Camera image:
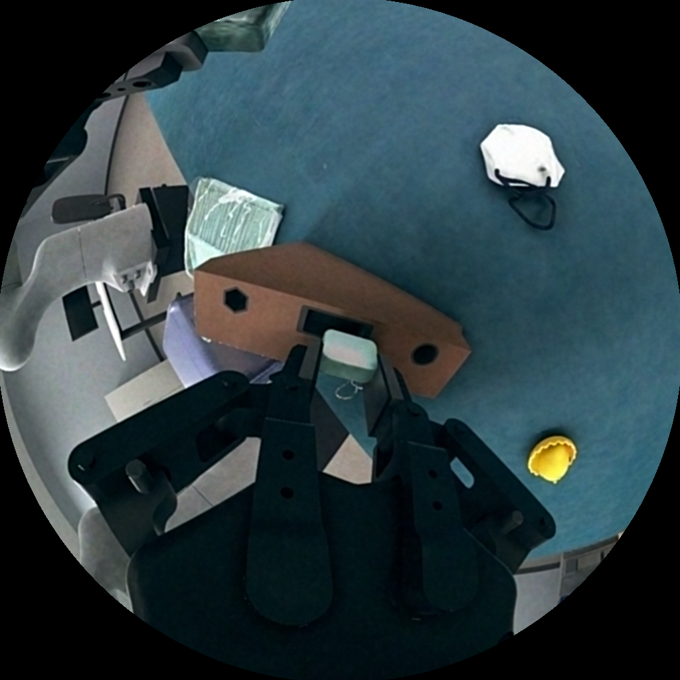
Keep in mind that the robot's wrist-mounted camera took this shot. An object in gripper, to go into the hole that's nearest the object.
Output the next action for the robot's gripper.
Shift the object 8.0 mm left and 5.7 mm toward the camera. Then push it straight in.
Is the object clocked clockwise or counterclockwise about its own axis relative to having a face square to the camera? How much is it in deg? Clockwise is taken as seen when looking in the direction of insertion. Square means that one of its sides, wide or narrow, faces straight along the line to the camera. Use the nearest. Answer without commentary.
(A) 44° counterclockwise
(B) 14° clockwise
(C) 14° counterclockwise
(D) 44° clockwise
B
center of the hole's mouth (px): (334, 328)
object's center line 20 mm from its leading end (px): (346, 368)
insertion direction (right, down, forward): [0.05, -0.59, 0.81]
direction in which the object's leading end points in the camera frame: [0.07, -0.57, 0.82]
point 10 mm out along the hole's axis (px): (332, 339)
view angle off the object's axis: 36°
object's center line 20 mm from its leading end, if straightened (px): (348, 369)
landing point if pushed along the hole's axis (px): (348, 338)
